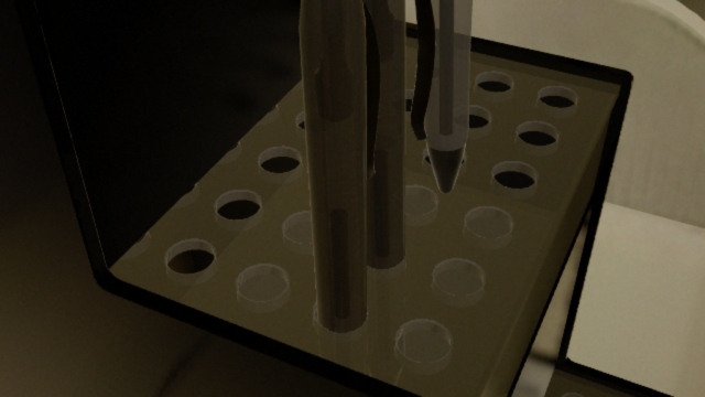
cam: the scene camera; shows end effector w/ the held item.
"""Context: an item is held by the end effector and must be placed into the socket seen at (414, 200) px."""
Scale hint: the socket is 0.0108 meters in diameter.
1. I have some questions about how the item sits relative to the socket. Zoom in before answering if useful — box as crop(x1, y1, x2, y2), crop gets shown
crop(340, 40, 540, 240)
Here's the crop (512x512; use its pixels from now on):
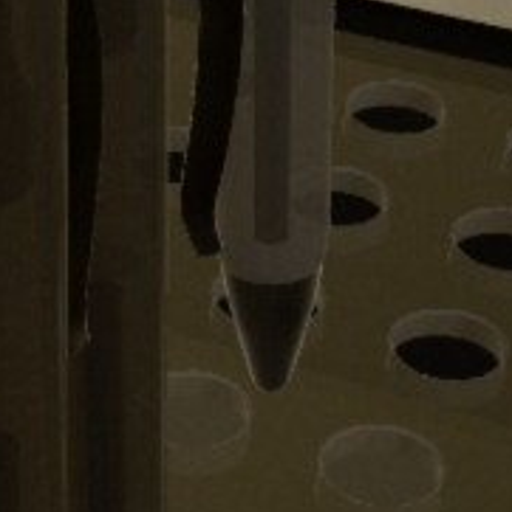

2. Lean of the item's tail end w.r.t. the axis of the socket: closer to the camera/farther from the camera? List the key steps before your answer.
Leading end at (270, 385)
30 mm back along its center line: (272, 113)
If it were straight, that would be at (288, 119)
The difference has a component of 6.1 px farther from the camera
At about 5.87 px/mm, that's 6.1 / 5.87 = 1.0 mm
Its tail end leans asin(1.0 / 30) = 2° that way, so its leading end points closer to the camera
So: Farther

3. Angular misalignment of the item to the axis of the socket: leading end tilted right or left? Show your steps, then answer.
Leading end at (270, 385)
30 mm back along its center line: (272, 113)
If it were straight, that would be at (288, 119)
The difference has a component of 16.6 px left
At about 11.41 px/mm, that's 16.6 / 11.41 = 1.5 mm
Its tail end leans asin(1.5 / 30) = 3° that way, so its leading end points right
So: Right

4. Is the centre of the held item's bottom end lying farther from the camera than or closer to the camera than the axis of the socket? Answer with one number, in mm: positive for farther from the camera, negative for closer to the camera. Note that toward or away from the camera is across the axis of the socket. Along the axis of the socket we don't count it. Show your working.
Leading end at (270, 385), socket at (191, 409)
Gap along the axis ≈ 0.9 mm
Pushed straight in, it lands at (270, 392)
Its miss has a component of 20.5 px farther from the camera
Scale that way ≈ 6.43 px/mm
Offset = 20.5 / 6.43 = 3.2 mm
So: 3.2
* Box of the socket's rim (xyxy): [134, 374, 248, 445]
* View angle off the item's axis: 54°
